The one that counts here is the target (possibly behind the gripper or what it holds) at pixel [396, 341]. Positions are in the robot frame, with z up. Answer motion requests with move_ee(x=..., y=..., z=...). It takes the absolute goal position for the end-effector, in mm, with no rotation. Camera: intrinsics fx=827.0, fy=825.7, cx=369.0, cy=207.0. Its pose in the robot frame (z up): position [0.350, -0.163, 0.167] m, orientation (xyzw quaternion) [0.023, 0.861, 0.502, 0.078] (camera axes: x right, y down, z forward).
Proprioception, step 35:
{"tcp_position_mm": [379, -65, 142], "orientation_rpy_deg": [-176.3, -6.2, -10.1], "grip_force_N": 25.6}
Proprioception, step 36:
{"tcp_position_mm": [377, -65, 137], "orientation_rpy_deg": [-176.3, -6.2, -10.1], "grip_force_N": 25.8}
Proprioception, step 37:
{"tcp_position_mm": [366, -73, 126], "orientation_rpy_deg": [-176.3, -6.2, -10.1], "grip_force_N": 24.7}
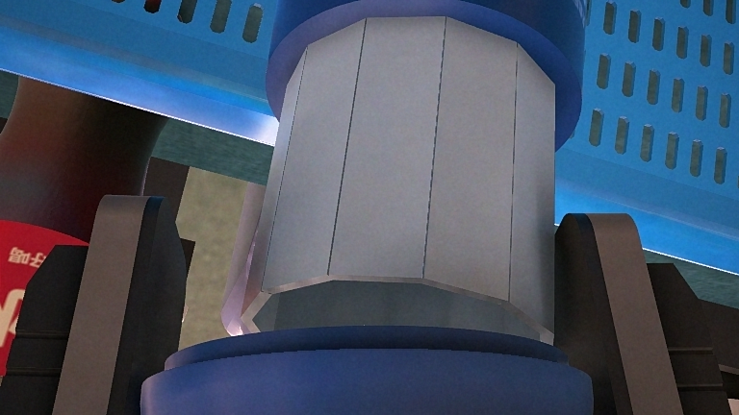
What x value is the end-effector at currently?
366
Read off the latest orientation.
[-176.3, -6.2, -10.1]
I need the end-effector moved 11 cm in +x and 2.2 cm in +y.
move_ee(x=476, y=-51, z=126)
